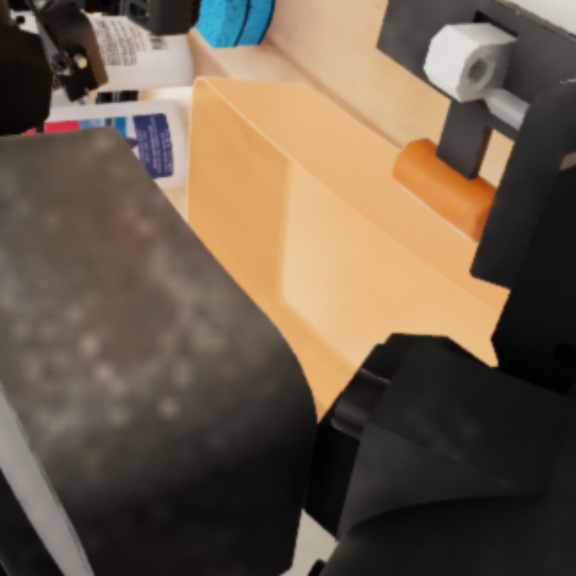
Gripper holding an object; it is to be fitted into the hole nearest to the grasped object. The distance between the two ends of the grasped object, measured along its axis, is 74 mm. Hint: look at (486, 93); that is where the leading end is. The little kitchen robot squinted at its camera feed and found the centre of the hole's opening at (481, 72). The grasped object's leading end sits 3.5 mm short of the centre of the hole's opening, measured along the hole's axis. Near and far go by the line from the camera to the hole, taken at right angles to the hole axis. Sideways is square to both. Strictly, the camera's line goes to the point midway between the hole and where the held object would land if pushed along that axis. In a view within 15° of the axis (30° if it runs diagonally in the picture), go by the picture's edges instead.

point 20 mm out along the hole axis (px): (542, 109)
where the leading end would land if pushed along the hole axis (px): (476, 87)
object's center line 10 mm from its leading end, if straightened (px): (516, 112)
